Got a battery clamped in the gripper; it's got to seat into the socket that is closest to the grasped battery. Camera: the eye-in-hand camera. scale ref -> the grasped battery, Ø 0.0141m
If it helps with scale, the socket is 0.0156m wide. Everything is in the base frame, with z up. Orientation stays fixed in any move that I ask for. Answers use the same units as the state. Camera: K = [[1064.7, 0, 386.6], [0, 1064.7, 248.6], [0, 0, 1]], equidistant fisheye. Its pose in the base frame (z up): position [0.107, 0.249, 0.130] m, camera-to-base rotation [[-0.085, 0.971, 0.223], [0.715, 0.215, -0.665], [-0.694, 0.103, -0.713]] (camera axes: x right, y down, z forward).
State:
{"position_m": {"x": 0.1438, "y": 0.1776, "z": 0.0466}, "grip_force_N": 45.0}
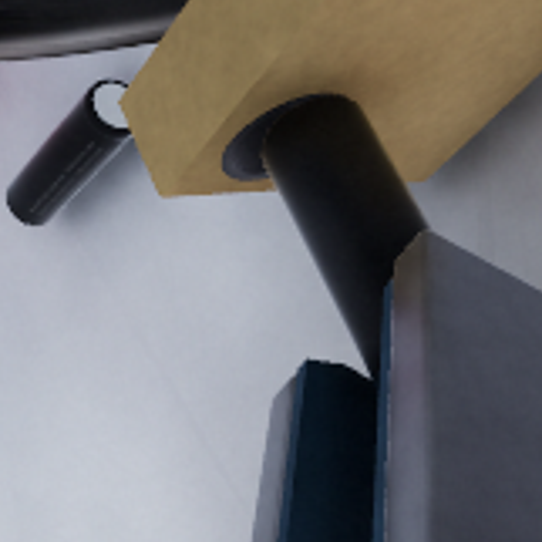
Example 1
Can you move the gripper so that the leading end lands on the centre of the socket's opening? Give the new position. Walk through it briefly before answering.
Now at {"x": 0.1438, "y": 0.1776, "z": 0.0466}
Move by {"x": 0.0021, "y": -0.0028, "z": 0.0006}
x: 0.1438 + 0.0021 = 0.1459
y: 0.1776 - 0.0028 = 0.1748
z: 0.0466 + 0.0006 = 0.0472
Final answer: {"x": 0.1459, "y": 0.1748, "z": 0.0472}
